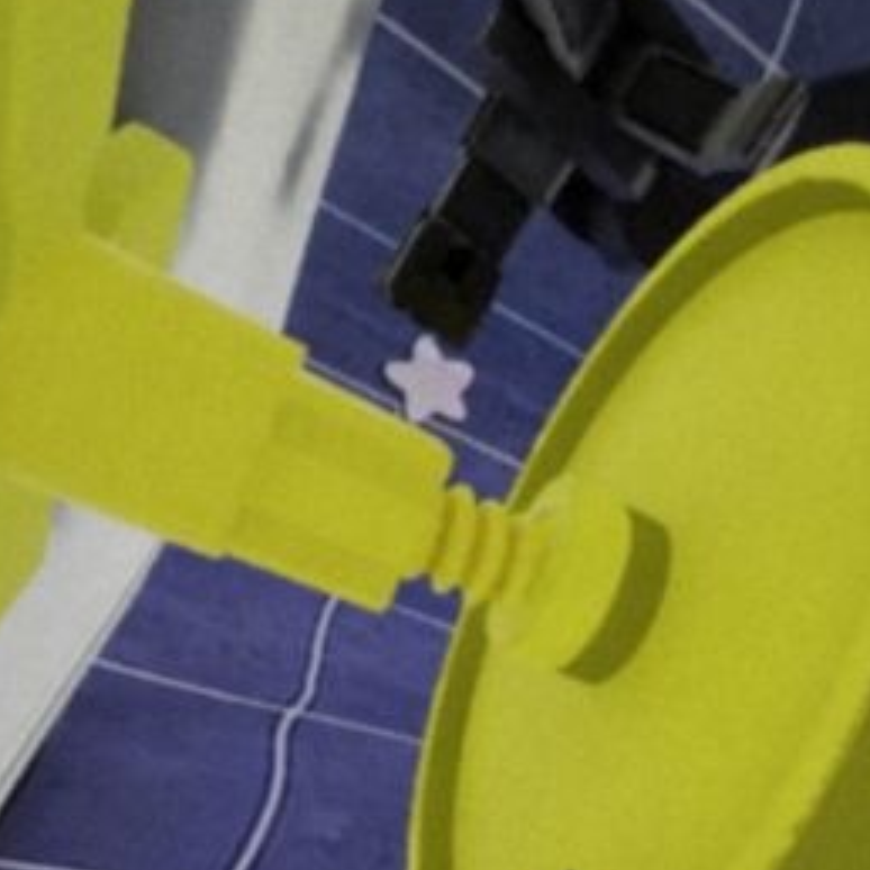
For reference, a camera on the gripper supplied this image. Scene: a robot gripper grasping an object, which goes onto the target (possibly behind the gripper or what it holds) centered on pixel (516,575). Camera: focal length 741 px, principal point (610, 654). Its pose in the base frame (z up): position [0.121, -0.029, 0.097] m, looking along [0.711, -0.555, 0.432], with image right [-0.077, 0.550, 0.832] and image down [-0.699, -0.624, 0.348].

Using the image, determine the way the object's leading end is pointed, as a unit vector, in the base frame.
[0.00, -0.02, -1.00]

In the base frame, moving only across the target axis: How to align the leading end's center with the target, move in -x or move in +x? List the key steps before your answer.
Move down in the image ≈ 3.9 mm, along [-0.56, -0.83, 0.00]
Move away from the camera ≈ -6.3 mm, along [0.83, -0.56, 0.00]
x: 3.9 × -0.56 + -6.3 × 0.83 = -7.4 mm
Final answer: -x

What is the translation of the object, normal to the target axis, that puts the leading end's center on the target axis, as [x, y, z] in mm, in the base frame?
[-7.4, 0.3, 0.0]

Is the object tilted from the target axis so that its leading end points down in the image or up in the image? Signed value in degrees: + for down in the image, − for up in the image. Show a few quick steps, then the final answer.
Leading end at (527, 560)
30 mm back along its center line: (639, 610)
If it were straight, that would be at (638, 611)
The difference has a component of 1.5 px up in the image
At about 4.22 px/mm, that's 1.5 / 4.22 = 0.4 mm
Its rear end leans asin(0.4 / 30) = 1° that way, so its leading end points down in the image
Final answer: 1
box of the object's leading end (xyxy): [485, 474, 575, 648]
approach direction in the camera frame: [-0.83, -0.35, -0.43]
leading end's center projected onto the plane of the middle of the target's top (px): (516, 555)
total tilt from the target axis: 1 deg
